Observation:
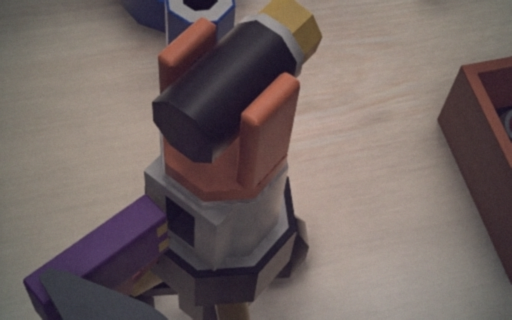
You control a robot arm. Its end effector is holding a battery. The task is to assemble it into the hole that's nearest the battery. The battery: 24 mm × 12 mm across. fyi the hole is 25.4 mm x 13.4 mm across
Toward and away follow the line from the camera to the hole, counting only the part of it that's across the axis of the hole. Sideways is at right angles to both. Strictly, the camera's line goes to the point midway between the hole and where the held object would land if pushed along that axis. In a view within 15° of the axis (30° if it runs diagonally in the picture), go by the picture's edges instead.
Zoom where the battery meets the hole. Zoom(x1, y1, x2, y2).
zoom(20, 90, 250, 320)
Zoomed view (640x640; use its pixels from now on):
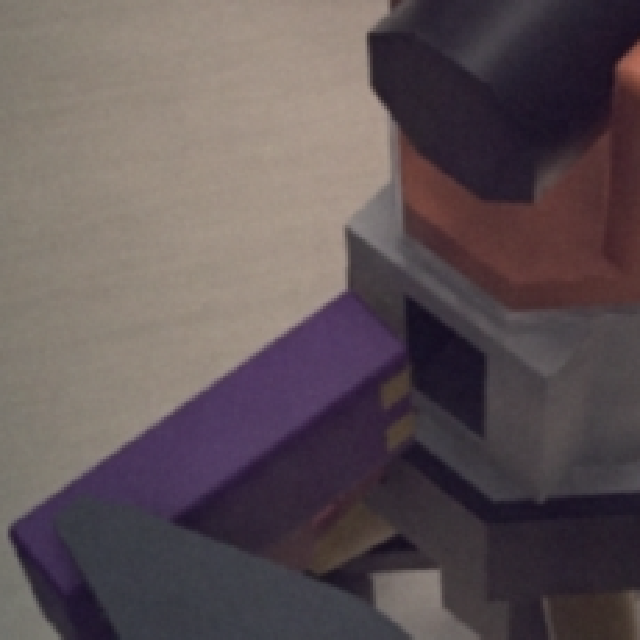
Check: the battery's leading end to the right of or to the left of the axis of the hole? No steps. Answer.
Left
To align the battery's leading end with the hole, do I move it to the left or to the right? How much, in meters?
Right, 0.0057 m
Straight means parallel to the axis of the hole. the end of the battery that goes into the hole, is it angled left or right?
right
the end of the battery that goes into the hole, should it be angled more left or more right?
left
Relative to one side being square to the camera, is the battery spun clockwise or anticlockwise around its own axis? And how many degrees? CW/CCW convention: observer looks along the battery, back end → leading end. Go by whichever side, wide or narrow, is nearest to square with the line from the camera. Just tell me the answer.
Anticlockwise, 25.2 deg
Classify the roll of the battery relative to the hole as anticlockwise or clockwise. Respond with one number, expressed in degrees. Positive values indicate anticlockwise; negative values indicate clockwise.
2.2
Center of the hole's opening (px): [445, 370]
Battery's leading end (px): [386, 364]
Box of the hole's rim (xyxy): [402, 289, 486, 445]
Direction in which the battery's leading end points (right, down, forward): [0.74, -0.54, 0.40]
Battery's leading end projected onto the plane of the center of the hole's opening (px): [411, 339]
